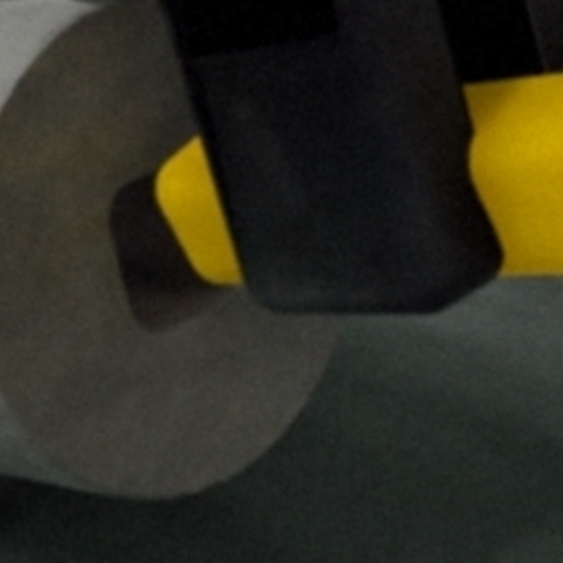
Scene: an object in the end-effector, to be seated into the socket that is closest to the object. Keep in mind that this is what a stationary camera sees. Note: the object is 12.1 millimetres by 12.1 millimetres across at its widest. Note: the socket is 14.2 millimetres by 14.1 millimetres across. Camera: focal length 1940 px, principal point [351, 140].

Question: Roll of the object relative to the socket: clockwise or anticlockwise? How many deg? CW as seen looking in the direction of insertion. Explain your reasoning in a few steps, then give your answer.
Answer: Across its leading end, its midline runs from [178, 145] to [237, 254]
Matched to the socket, that would run from [189, 138] to [226, 261]
So it's rolled about 14° anticlockwise
=> anticlockwise, 14°

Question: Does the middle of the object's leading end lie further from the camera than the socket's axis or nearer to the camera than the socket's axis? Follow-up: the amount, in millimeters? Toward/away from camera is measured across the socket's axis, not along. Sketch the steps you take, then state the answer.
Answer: Leading end at [207, 200], socket at [178, 242]
Gap along the axis ≈ 7.6 mm
Pushed straight in, it lands at [151, 198]
Its miss has a component of 29.5 px nearer to the camera
Scale that way ≈ 8.57 px/mm
Offset = 29.5 / 8.57 = 3.4 mm
=> nearer, 3.4 mm

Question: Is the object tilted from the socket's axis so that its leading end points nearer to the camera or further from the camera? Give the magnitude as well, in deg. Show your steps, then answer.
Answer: If it were straight, the object would be seen about 41° from end-on
It's seen about 40° from end-on
Its rear end leans 41 - 40 = 1° nearer to the camera, so its leading end points further from the camera
=> further, 1°

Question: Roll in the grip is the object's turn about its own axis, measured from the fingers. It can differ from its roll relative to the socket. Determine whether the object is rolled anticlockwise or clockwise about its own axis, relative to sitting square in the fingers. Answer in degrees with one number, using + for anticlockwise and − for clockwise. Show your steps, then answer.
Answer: Across its leading end, its midline runs from [178, 145] to [237, 254]
Square in the fingers, that would run from [188, 138] to [226, 261]
So it's rolled about 14° anticlockwise
=> 14

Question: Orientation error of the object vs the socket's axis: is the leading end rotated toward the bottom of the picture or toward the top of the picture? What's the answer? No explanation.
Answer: down

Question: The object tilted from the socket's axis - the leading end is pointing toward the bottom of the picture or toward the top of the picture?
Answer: down
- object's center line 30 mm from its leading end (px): [463, 180]
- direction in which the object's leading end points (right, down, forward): [-0.69, 0.07, 0.72]
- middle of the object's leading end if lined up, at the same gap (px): [235, 245]
